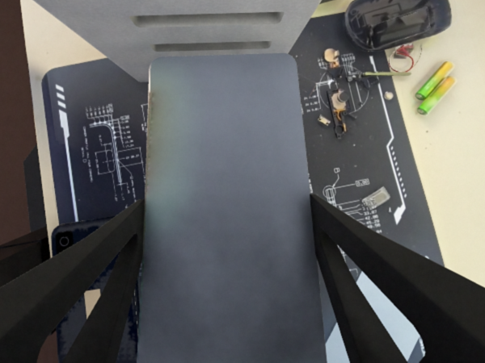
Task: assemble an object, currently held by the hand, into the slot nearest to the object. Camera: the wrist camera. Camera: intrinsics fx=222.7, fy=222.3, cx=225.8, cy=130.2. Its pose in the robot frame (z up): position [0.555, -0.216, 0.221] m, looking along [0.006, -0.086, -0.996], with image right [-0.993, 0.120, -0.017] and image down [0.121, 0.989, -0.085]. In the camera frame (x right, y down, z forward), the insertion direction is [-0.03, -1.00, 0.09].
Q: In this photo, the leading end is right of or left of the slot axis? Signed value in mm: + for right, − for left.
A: 8.0
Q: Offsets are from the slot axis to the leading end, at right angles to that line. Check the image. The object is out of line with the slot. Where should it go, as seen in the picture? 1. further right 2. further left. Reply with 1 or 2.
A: 2
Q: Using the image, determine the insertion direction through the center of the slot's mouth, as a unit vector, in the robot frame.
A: [-0.09, -1.00, 0.00]
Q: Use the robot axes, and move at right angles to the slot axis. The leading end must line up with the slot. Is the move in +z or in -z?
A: +z
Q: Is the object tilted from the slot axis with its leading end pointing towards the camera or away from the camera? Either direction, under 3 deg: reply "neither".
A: Away
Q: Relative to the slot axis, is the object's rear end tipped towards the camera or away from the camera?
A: Towards
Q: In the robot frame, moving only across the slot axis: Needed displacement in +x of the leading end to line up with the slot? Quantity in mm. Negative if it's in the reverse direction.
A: 7.7
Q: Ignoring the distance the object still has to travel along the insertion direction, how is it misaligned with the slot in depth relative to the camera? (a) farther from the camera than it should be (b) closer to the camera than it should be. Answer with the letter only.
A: a
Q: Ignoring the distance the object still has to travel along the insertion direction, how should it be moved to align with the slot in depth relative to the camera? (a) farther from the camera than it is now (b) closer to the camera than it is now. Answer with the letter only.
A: b
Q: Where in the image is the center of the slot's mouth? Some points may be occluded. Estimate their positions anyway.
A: (207, 20)
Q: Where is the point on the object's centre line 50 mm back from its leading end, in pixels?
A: (225, 148)
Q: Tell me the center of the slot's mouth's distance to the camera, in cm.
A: 13.4 cm
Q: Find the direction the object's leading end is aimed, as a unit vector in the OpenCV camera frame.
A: [-0.03, -0.98, 0.20]
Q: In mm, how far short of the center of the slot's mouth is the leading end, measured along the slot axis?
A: 19.4 mm
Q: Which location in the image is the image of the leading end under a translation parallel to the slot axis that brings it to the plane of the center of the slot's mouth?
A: (222, 24)
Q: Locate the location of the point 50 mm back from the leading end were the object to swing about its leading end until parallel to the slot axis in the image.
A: (225, 149)
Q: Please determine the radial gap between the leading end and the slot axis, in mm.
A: 8.9 mm
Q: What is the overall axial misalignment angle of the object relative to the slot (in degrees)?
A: 7 deg
